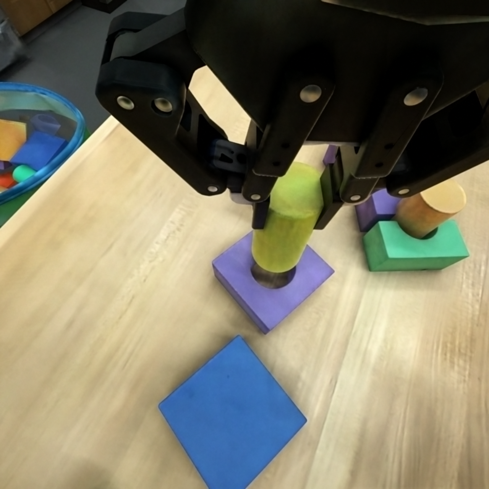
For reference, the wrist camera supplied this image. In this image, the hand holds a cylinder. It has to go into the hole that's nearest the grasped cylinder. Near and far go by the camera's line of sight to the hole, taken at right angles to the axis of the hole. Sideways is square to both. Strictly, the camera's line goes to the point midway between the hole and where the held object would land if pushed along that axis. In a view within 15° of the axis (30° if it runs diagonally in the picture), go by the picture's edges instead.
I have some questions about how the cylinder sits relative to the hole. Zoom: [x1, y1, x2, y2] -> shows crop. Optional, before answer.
[160, 180, 330, 350]
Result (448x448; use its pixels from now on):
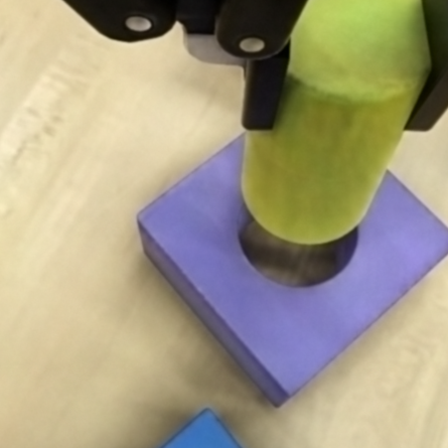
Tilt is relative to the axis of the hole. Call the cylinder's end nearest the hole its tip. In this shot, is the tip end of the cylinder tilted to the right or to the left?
It's tilted to the right.
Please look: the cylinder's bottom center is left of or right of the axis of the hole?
Left
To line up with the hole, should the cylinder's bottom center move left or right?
Right
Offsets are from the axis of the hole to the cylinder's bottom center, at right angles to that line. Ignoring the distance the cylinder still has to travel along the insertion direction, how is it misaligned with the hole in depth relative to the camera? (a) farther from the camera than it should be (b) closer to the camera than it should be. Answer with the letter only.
a
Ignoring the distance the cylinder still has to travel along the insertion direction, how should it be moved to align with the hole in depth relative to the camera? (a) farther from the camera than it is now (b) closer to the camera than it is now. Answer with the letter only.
b
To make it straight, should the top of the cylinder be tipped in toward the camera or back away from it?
It should be tipped 2.6 degrees in toward the camera.
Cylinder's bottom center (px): [306, 184]
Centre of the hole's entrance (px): [297, 228]
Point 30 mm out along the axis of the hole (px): [311, 192]
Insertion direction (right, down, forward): [-0.03, 0.41, 0.91]
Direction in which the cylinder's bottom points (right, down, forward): [-0.02, 0.46, 0.89]
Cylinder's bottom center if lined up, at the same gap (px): [308, 199]
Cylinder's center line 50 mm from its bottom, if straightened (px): [335, 99]
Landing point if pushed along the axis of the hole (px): [295, 214]
